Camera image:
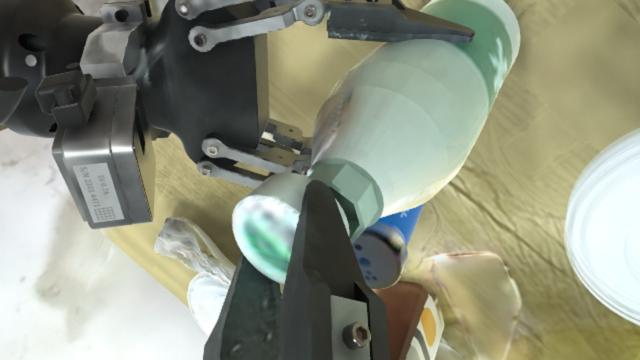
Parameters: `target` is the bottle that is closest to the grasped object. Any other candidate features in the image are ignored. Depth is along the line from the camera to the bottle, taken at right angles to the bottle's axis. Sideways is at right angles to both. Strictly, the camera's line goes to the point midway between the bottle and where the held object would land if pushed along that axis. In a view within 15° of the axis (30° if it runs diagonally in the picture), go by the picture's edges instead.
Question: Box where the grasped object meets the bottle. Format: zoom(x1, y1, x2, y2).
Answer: zoom(230, 130, 390, 290)
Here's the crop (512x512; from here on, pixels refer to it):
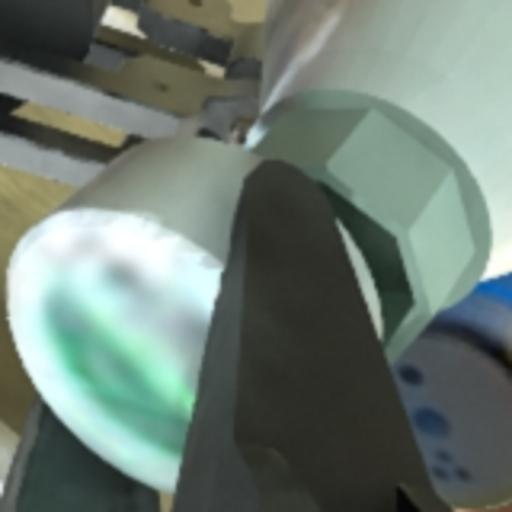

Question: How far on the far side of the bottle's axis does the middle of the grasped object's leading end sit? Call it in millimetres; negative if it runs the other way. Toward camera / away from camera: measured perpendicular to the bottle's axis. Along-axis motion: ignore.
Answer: -2.9

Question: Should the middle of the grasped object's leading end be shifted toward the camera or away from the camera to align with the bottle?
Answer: Away

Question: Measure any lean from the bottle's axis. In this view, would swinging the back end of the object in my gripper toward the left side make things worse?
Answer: Yes

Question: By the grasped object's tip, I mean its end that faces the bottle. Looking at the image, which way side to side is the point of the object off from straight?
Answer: Right
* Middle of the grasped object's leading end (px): (233, 277)
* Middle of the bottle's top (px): (311, 271)
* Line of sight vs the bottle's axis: 45.8 degrees
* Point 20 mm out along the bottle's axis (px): (212, 403)
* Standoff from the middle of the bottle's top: 9.5 mm
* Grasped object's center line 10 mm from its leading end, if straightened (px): (179, 344)
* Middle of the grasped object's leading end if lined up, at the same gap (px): (267, 330)
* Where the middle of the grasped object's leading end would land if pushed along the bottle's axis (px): (279, 220)
